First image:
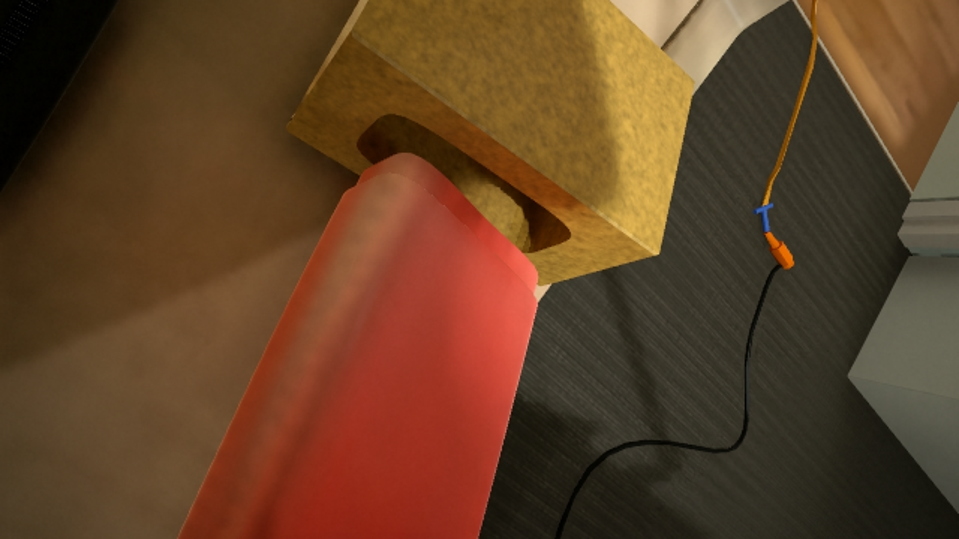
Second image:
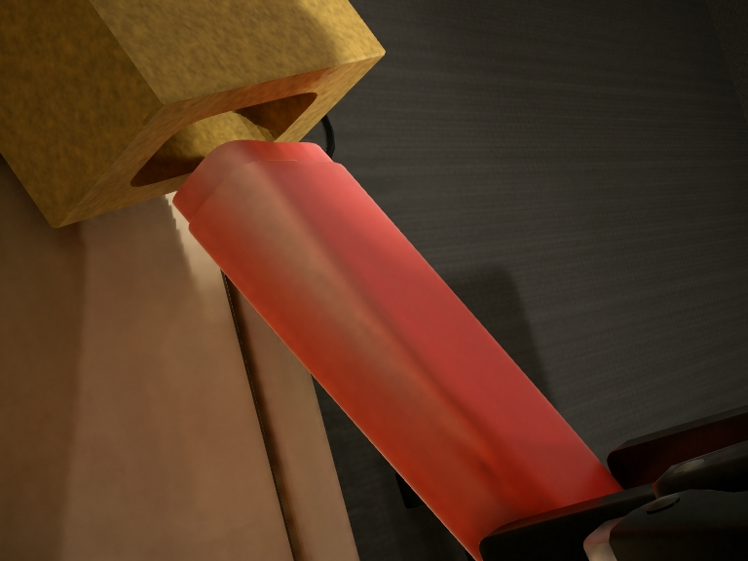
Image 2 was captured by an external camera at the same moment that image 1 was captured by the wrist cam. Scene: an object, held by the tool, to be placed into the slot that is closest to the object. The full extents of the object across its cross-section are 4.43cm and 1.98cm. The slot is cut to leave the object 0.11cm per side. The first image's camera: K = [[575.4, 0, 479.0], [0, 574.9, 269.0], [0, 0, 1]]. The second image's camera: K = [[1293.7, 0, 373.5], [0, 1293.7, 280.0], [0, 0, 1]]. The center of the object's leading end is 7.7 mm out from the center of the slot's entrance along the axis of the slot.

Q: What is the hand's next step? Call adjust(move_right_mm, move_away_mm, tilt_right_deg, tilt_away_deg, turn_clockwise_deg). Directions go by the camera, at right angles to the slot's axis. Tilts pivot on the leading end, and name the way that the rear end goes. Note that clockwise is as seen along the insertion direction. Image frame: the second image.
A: adjust(0.7, -2.1, -5, 7, -13)
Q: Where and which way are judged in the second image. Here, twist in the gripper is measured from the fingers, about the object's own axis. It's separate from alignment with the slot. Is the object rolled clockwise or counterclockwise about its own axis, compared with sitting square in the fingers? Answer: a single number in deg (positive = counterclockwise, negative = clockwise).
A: -18.0
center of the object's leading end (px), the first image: [454, 229]
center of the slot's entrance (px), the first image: [466, 192]
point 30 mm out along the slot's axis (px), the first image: [415, 324]
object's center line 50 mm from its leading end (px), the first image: [365, 474]
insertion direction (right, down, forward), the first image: [0.30, -0.86, 0.41]
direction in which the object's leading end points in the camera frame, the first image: [0.25, -0.80, 0.54]
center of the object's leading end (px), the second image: [249, 173]
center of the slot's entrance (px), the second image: [228, 137]
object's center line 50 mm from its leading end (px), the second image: [413, 362]
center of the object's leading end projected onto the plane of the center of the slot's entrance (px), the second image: [227, 142]
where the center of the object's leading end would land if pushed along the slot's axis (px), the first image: [466, 198]
